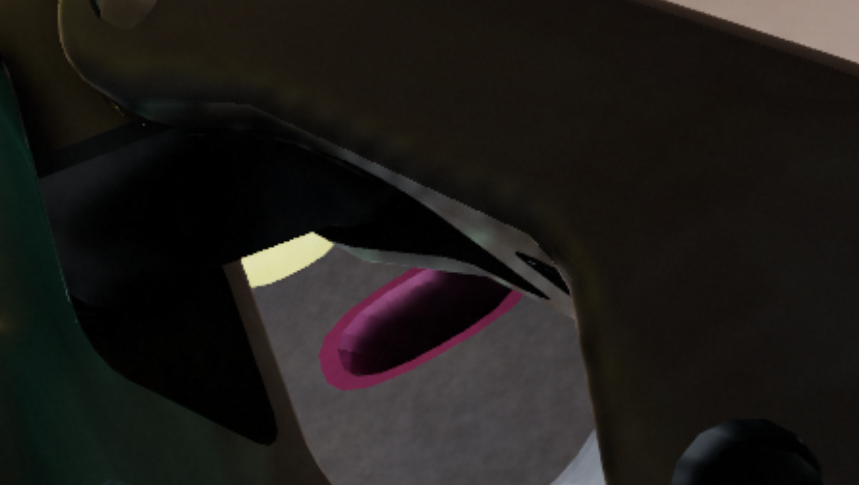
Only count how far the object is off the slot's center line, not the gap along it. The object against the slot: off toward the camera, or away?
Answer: away

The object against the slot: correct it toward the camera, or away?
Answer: toward the camera

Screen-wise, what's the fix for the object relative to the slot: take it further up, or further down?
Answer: Take it further down on the screen.

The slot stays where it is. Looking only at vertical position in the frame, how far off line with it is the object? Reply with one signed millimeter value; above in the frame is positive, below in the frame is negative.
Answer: +1.3 mm

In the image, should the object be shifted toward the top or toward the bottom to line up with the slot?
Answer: Toward the bottom

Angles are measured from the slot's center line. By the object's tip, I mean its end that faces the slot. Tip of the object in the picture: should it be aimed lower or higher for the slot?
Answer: higher

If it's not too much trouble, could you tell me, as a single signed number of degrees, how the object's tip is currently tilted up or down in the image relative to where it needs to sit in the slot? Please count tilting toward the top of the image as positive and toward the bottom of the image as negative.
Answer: -11°

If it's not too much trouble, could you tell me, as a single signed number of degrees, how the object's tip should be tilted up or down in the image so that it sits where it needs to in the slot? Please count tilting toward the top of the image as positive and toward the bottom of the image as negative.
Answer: +11°
